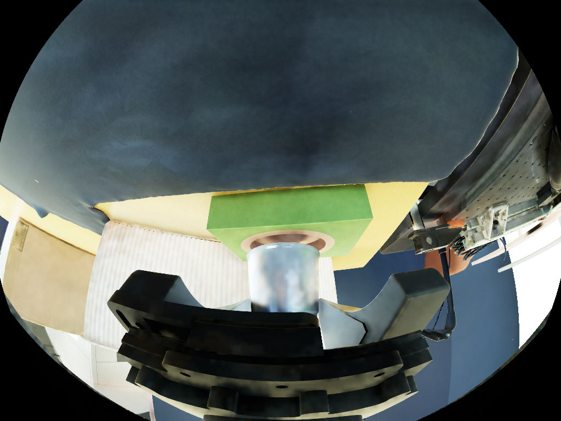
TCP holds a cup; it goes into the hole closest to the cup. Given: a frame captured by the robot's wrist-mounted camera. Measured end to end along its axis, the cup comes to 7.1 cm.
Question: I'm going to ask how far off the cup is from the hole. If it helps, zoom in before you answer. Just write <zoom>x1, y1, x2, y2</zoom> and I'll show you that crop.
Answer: <zoom>180, 140, 360, 320</zoom>
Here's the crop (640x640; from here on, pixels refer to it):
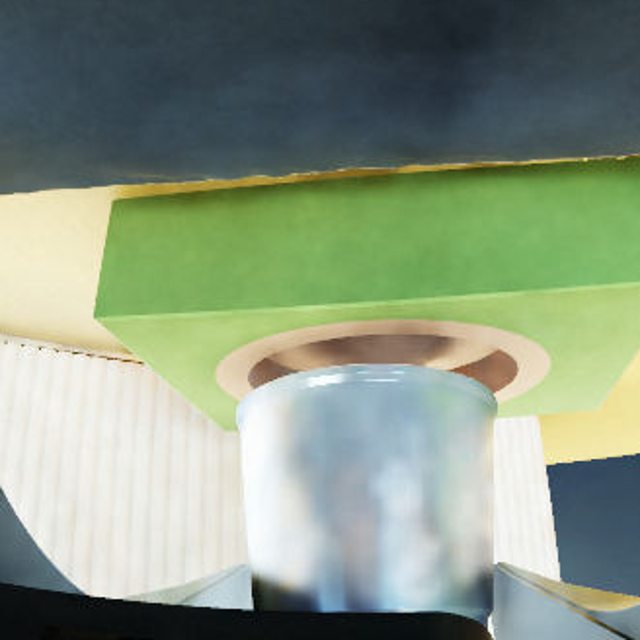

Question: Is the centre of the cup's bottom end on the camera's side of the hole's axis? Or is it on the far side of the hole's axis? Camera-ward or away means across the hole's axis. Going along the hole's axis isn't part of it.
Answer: Camera's side

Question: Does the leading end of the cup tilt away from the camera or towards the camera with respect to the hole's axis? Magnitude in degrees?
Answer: 6° away

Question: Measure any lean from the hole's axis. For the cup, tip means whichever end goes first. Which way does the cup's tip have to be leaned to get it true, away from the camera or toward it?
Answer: Toward

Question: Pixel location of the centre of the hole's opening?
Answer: (383, 381)

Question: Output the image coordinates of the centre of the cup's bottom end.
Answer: (366, 415)

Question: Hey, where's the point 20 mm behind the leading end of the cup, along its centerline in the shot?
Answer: (369, 490)

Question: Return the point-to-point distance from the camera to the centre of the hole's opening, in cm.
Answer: 18.9 cm

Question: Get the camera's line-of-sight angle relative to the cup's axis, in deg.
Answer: 69

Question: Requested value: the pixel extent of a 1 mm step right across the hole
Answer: 3.8

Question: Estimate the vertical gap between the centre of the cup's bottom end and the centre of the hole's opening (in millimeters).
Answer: 10.2

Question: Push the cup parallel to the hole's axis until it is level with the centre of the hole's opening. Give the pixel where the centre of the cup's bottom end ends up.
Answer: (366, 378)

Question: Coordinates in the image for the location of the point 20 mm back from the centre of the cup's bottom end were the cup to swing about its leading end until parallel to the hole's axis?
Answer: (368, 492)
